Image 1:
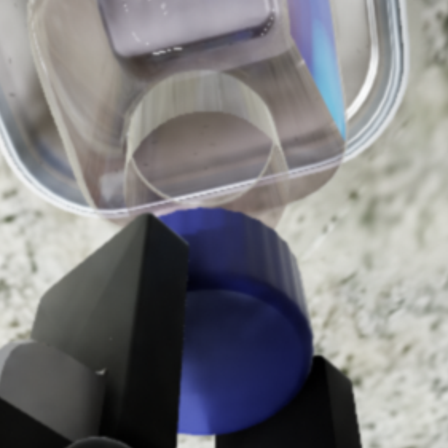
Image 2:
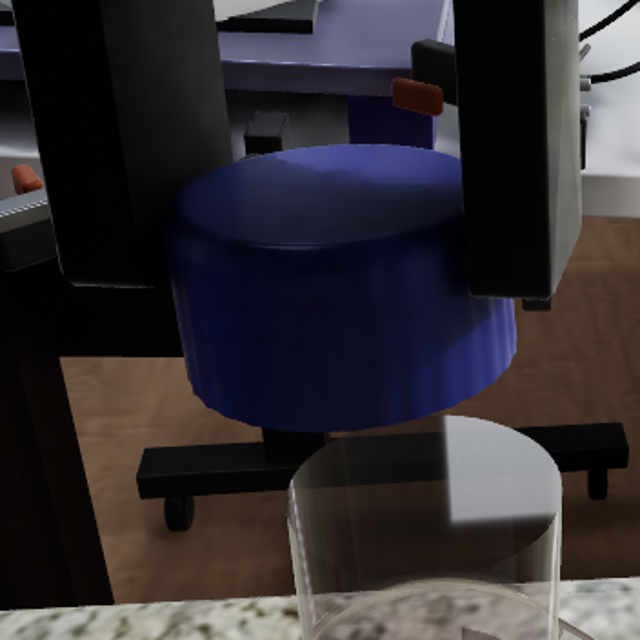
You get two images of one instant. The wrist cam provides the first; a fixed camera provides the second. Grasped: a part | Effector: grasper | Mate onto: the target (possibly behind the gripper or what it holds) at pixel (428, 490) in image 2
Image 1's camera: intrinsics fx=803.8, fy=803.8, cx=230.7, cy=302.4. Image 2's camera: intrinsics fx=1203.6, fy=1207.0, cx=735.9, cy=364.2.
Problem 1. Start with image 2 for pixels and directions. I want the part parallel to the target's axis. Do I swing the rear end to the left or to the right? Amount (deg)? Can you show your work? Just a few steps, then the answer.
Leading end at [357, 351]
10 mm back along its center line: [345, 257]
If it were straight, that would be at [350, 260]
The difference has a component of 5.6 px to the left
At about 11.08 px/mm, that's 5.6 / 11.08 = 0.5 mm
Its rear end leans asin(0.5 / 10) = 3° that way, so its leading end points to the right
=> right, 3 degrees
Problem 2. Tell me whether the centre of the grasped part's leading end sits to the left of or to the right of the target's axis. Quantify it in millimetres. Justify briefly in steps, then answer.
Leading end at [357, 351], target at [428, 490]
Gap along the axis ≈ 8.6 mm
Pushed straight on, it lands at [363, 423]
Its miss has a component of 60.6 px to the left
Scale that way ≈ 10.51 px/mm
Offset = 60.6 / 10.51 = 5.8 mm
=> left, 5.8 mm
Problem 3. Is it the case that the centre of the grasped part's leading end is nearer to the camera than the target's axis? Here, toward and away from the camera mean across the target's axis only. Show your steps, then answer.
Image 2: leading end at [357, 351], target at [428, 490]
Image 1: leading end at [202, 293], target at [207, 190]
Let g be the gap along the axis, d the offset away from image 2's camera, and s the offset to the right in image 2
s ≈ -5.8 mm
In image 2 it looks 14.1 mm out along the axis: 0.8 g + 0.6 d + 0.02 s = 14.1
In image 1 it looks -2.4 mm across the axis (right is positive): -0.58 d - 0.81 s = -2.4
Solving: g = 8.6 mm, d = 12.2 mm
=> no
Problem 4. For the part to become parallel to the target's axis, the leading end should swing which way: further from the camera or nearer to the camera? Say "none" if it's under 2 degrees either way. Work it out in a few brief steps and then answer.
If it were straight, the part would be seen about 59° from end-on
It's seen about 63° from end-on
Its rear end leans 63 - 59 = 4° further from the camera, so its leading end points nearer to the camera
=> further
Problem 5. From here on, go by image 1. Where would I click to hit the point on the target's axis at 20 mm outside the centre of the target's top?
[213, 253]
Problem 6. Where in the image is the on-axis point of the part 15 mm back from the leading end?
[207, 357]
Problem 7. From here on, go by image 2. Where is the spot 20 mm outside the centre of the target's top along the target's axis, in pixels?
[420, 306]
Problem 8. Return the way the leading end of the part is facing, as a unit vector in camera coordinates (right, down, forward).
[-0.03, 0.88, 0.47]
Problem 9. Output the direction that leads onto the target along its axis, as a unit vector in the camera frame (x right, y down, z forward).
[-0.10, 0.85, 0.51]
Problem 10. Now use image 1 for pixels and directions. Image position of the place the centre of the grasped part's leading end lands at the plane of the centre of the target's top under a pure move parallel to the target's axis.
[200, 265]
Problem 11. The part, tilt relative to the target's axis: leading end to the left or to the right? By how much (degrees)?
0 degrees
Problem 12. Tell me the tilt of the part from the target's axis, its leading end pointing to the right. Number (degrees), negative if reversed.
0
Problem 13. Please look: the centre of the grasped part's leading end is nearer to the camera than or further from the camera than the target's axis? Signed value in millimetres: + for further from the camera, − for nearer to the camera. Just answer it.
13.3
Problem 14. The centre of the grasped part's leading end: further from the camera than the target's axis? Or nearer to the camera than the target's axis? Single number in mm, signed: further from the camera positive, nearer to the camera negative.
13.3
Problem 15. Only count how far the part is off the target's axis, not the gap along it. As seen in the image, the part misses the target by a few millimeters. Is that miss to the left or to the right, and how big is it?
To the left, 2.1 mm
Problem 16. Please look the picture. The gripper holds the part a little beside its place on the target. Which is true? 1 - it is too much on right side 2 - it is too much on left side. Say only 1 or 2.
2
